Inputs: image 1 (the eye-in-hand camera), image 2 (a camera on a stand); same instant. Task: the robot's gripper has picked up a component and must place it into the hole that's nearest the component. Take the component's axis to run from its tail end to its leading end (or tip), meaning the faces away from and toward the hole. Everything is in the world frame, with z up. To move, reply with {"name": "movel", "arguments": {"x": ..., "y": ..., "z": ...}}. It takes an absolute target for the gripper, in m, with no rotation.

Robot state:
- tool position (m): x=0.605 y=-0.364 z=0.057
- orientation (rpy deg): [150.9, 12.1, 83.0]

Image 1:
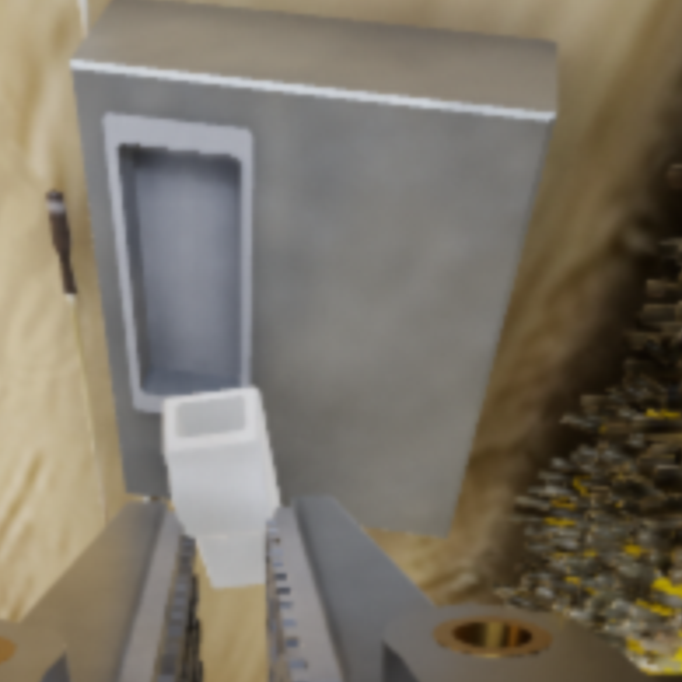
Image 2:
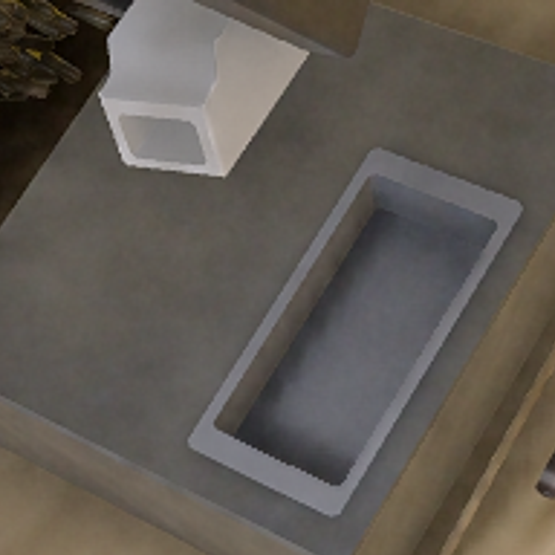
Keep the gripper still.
{"name": "movel", "arguments": {"x": 0.605, "y": -0.364, "z": 0.057}}
